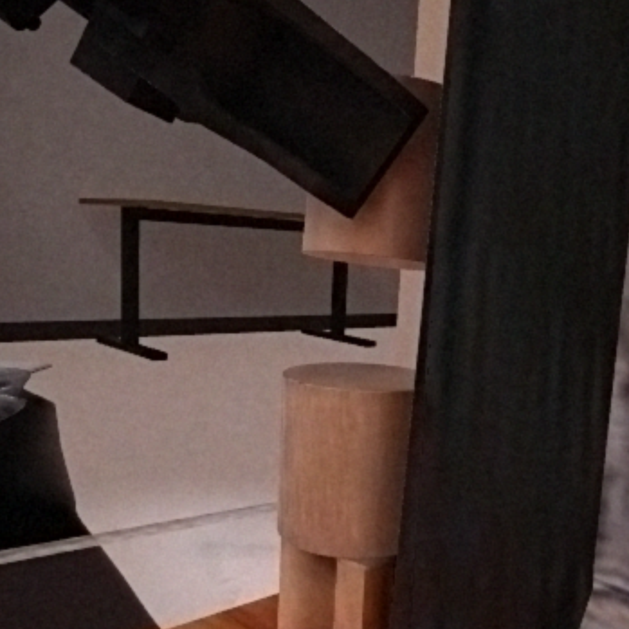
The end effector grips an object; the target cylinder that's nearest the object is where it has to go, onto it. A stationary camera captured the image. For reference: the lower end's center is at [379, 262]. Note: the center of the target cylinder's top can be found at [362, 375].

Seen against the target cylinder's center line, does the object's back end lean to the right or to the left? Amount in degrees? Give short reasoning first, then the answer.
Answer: Lower end at [379, 262]
10 mm back along its center line: [385, 207]
If it were straight, that would be at [382, 207]
The difference has a component of 2.9 px to the right
At about 5.45 px/mm, that's 2.9 / 5.45 = 0.5 mm
Its back end leans asin(0.5 / 10) = 3° that way, so its lower end points to the left
=> Right, 3°

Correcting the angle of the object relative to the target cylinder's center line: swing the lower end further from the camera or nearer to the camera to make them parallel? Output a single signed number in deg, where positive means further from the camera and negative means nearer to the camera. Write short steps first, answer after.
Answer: If it were straight, the object would be seen about 88° from end-on
It's seen about 94° from end-on
Its back end leans 94 - 88 = 6° further from the camera, so its lower end points nearer to the camera
=> 6

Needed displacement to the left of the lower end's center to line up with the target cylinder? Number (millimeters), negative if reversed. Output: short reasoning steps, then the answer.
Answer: Lower end at [379, 262], target cylinder at [362, 375]
Gap along the axis ≈ 20.8 mm
Pushed straight on, it lands at [373, 372]
Its miss has a component of 11.1 px to the right
Scale that way ≈ 5.35 px/mm
Offset = 11.1 / 5.35 = 2.1 mm
=> 2.1

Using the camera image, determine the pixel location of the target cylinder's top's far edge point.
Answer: [363, 362]

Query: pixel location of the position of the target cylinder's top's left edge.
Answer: [281, 370]

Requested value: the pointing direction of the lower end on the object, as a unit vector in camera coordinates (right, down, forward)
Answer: [-0.11, 0.99, 0.06]
